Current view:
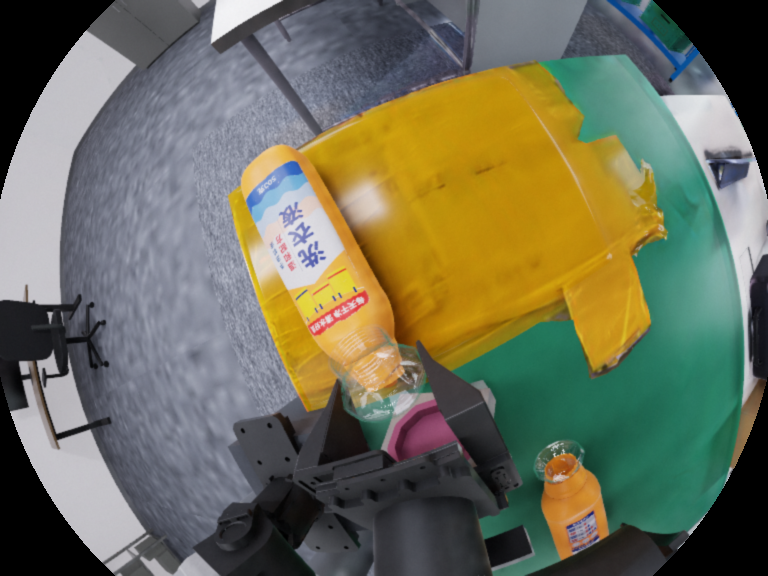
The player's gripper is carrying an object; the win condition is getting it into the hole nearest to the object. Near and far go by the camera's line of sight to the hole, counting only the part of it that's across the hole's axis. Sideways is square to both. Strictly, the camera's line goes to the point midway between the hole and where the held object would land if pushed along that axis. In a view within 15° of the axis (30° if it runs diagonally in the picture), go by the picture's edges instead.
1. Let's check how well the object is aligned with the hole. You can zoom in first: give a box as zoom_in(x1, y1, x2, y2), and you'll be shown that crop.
zoom_in(310, 290, 540, 520)
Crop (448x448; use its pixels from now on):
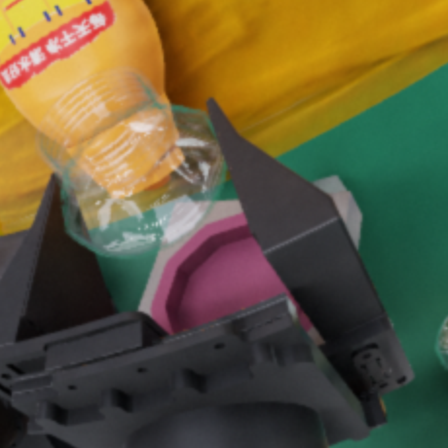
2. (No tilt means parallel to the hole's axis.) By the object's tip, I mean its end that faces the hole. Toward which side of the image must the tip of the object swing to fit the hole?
Right
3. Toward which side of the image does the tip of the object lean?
Left
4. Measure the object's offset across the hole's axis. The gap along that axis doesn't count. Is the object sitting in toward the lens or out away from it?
out
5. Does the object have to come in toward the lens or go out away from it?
in
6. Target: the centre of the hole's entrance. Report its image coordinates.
[234, 290]
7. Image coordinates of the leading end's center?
[150, 188]
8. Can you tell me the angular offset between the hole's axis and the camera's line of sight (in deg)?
34 degrees
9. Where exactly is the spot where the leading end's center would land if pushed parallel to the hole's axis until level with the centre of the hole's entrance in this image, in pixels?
[225, 263]
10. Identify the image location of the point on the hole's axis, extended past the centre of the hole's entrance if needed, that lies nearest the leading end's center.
[157, 218]
